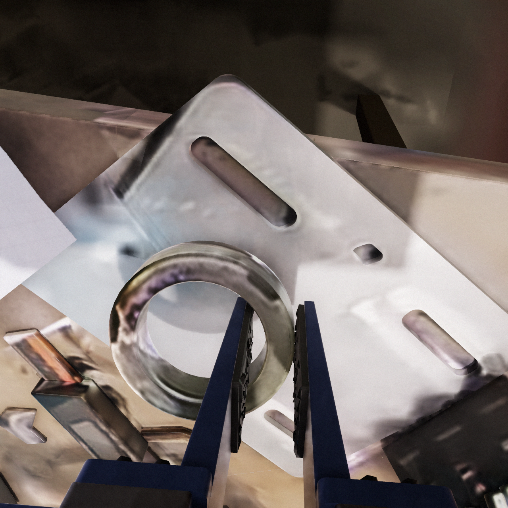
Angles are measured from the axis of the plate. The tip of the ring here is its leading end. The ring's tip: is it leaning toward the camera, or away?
away

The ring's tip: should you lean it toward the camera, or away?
toward

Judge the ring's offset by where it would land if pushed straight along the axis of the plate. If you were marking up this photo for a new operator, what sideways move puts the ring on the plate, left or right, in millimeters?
Right, 26.3 mm

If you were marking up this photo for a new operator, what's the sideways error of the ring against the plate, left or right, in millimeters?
Left, 26.3 mm

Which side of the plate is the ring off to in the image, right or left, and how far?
Left, 26.3 mm

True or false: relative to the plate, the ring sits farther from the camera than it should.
False

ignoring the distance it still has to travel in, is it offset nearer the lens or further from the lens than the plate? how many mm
nearer the lens, 10.5 mm
